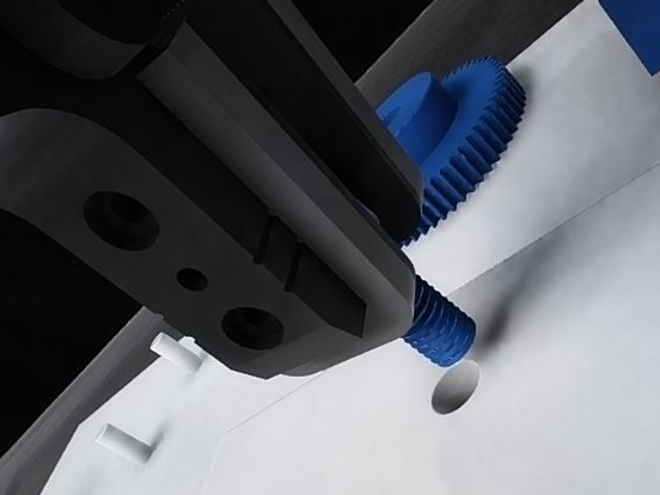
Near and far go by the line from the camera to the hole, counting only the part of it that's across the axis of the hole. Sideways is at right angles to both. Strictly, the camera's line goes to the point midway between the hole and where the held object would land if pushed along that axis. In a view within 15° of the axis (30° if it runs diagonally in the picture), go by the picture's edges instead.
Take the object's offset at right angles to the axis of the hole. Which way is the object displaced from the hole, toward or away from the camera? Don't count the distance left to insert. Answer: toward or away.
toward
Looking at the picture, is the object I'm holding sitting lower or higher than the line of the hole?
higher
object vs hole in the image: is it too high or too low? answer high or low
high
